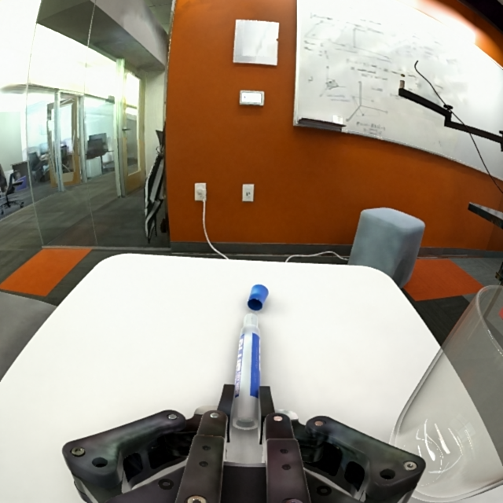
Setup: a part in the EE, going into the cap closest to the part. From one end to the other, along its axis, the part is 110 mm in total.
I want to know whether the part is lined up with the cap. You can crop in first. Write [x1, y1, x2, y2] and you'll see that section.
[190, 290, 290, 390]
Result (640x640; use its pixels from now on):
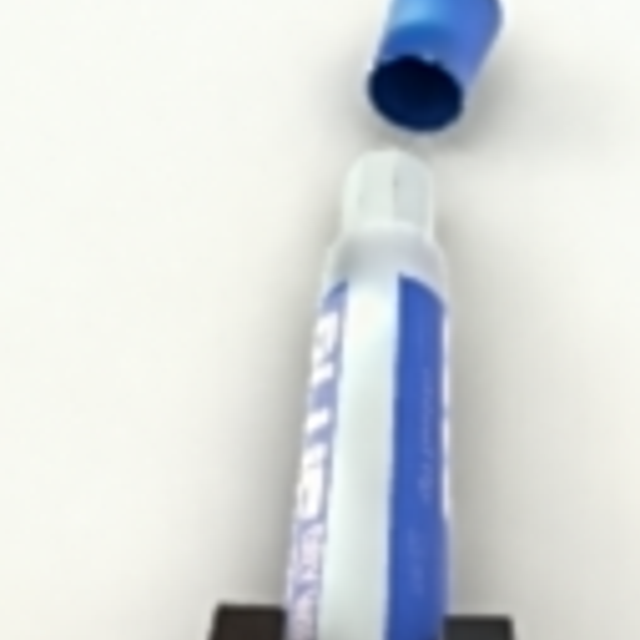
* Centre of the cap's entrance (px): (415, 93)
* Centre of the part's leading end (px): (390, 183)
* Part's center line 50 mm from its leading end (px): (377, 424)
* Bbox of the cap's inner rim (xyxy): [370, 55, 460, 130]
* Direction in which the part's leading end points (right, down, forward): [0.03, -0.36, 0.93]
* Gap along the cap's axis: 17.1 mm
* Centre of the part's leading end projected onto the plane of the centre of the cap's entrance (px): (416, 113)
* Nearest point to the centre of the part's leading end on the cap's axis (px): (388, 162)
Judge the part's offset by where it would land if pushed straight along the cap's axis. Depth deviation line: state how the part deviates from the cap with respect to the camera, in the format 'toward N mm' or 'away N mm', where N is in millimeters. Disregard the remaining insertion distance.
away 3.7 mm
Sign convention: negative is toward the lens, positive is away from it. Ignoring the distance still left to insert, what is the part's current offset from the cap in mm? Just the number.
3.7
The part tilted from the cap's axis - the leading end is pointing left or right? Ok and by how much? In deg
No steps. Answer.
Left, 10 degrees
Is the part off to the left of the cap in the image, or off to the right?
It's off to the right.
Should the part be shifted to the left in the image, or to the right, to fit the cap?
It should be shifted to the left.
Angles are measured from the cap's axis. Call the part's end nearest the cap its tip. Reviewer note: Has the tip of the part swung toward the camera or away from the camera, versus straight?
The tip has swung 7° away from the camera.
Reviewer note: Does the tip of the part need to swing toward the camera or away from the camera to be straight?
The tip needs to swing 7° toward the camera.
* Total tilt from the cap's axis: 13 degrees
